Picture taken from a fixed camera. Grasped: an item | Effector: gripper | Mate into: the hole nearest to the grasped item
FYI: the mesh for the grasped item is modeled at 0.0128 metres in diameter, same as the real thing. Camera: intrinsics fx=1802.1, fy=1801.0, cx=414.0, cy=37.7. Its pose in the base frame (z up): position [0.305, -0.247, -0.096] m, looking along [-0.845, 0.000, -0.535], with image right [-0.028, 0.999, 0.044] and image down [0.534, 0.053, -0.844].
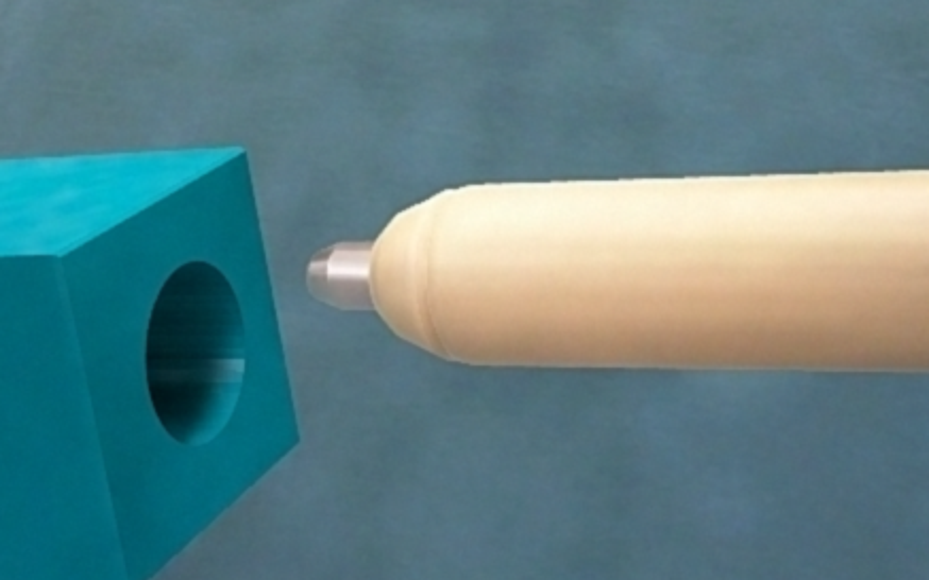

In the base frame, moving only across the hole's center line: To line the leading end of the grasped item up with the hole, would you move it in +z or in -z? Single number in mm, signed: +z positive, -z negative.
-6.3
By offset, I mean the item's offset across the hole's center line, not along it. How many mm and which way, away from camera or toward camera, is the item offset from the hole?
3.4 mm toward the camera.
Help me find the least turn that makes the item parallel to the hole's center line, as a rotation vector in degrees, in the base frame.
[0, 0, 0]
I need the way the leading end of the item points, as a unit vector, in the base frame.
[-0.31, -0.89, -0.33]
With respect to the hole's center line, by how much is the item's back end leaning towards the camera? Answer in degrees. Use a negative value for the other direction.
0
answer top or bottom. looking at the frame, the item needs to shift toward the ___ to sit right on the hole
bottom
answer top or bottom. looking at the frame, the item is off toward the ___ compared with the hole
top
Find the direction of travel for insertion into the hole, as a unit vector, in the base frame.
[-0.30, -0.89, -0.33]
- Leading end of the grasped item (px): (314, 275)
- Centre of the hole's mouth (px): (197, 352)
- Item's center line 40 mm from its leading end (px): (852, 271)
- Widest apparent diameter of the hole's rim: 185 px
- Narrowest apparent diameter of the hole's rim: 99 px
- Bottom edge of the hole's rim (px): (196, 445)
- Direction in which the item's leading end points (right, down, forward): [-0.90, 0.06, 0.44]
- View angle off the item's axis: 61°
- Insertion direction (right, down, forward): [-0.90, 0.07, 0.43]
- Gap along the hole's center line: 12.4 mm
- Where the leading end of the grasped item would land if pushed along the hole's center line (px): (174, 278)
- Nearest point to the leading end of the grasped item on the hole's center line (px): (336, 352)
